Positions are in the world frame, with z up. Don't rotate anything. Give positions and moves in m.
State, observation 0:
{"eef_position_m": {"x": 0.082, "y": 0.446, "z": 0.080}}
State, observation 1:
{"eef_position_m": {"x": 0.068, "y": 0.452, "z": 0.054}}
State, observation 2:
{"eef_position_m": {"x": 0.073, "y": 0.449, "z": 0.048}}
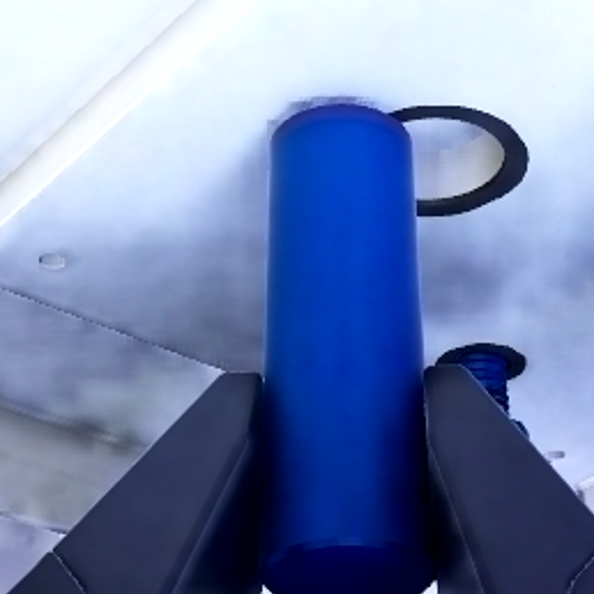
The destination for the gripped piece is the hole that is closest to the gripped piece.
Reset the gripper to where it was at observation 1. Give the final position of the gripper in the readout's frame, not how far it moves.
{"x": 0.068, "y": 0.452, "z": 0.054}
